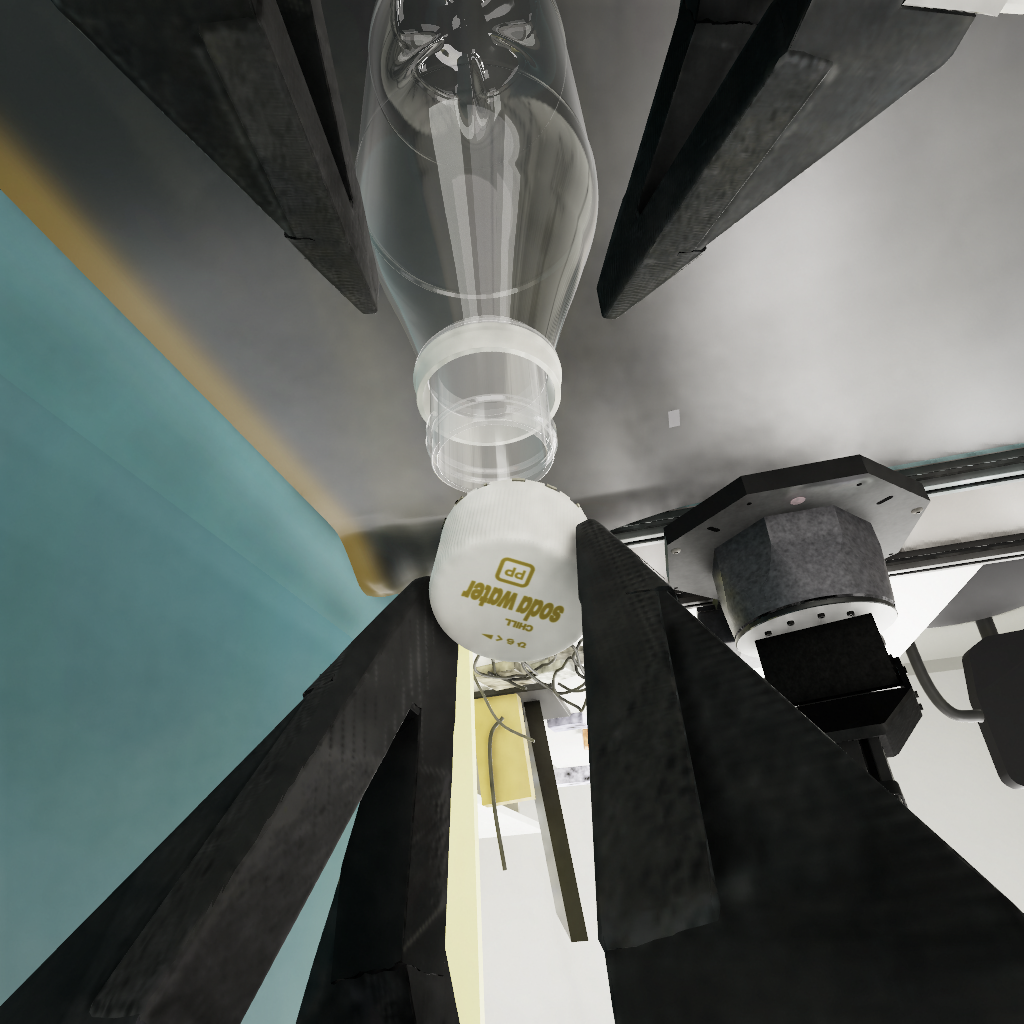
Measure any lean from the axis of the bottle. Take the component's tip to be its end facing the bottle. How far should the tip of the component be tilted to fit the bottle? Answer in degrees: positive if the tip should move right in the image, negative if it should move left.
-7°
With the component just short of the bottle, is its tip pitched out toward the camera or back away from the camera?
Back away from the camera
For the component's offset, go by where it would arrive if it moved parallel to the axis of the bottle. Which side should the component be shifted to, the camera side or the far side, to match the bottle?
The camera side, 9.8 mm.
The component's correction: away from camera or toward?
Toward the camera.
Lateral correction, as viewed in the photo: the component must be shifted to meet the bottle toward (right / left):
Left
